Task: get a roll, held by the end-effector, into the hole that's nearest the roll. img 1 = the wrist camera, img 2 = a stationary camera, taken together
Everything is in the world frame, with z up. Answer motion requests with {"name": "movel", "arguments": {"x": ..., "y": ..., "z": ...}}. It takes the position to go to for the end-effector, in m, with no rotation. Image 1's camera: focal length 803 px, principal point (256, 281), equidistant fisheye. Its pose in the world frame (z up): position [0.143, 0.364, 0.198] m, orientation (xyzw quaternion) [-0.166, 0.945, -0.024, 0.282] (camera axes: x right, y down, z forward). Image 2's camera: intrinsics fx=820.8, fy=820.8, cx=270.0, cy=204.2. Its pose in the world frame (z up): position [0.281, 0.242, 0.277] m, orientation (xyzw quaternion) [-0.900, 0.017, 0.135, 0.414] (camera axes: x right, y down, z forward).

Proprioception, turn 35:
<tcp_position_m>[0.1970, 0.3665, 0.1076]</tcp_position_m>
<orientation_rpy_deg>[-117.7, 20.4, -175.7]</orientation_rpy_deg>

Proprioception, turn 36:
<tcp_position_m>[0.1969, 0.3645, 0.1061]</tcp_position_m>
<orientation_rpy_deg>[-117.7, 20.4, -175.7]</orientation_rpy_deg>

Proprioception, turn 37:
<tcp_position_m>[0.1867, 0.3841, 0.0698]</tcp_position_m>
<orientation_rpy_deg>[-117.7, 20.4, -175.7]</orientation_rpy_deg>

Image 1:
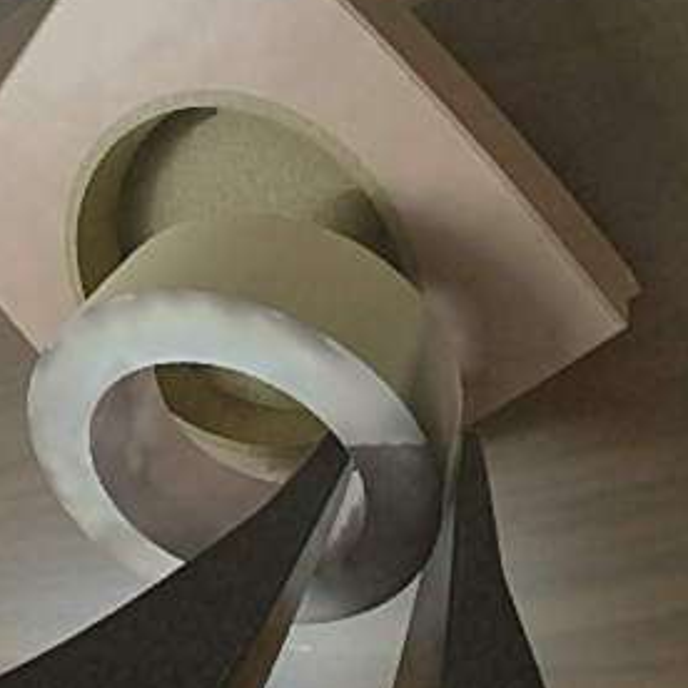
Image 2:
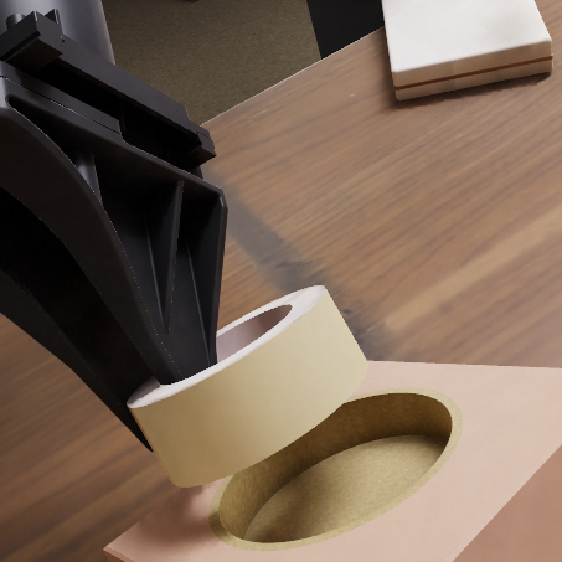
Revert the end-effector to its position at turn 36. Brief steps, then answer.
Now at [0.1867, 0.3841, 0.0698]
Move by [0.0102, -0.0196, 0.0363]
x: 0.1867 + 0.0102 = 0.1969
y: 0.3841 - 0.0196 = 0.3645
z: 0.0698 + 0.0363 = 0.1061
Final answer: {"name": "movel", "arguments": {"x": 0.1969, "y": 0.3645, "z": 0.1061}}
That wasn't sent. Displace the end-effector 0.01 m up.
{"name": "movel", "arguments": {"x": 0.1867, "y": 0.3841, "z": 0.0798}}
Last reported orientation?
[-117.7, 20.4, -175.7]
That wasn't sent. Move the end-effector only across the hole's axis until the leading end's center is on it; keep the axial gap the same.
{"name": "movel", "arguments": {"x": 0.2027, "y": 0.3774, "z": 0.0777}}
